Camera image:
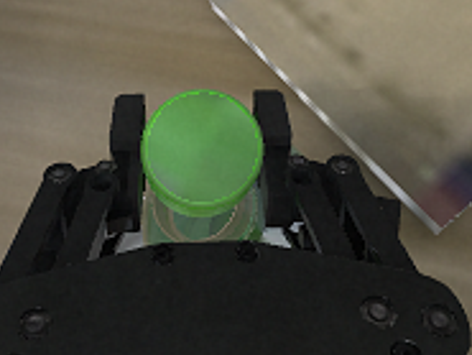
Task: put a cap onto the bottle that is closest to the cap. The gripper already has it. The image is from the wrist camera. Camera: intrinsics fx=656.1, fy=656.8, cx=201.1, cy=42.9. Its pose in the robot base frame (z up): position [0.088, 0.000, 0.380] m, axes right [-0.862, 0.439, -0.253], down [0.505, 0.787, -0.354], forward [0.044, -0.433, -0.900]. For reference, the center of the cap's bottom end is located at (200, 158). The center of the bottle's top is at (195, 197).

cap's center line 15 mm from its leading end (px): (200, 147)
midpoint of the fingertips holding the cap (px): (199, 126)
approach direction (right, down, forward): [0.25, 0.35, 0.90]
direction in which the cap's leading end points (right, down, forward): [0.00, 0.35, 0.94]
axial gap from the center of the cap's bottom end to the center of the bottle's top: 5 mm
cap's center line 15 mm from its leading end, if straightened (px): (185, 146)
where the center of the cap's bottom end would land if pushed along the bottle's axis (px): (205, 162)

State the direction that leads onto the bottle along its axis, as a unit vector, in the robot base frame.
[0.00, 0.00, -1.00]

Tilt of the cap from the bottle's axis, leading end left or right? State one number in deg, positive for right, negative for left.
-14.6

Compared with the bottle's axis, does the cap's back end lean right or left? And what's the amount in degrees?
right, 14.6°

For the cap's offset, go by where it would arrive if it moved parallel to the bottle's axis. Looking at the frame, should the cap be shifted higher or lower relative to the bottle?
Lower

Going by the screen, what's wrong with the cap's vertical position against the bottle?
It's high

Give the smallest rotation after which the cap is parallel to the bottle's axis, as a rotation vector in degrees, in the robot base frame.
[8, 13, 0]

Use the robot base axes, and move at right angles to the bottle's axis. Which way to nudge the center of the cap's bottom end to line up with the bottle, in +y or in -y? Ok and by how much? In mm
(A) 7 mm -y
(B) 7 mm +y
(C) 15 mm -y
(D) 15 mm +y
B

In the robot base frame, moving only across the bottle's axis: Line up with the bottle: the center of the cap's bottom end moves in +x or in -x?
+x

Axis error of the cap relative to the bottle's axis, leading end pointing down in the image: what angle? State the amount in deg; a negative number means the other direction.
-1.0
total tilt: 14.6°
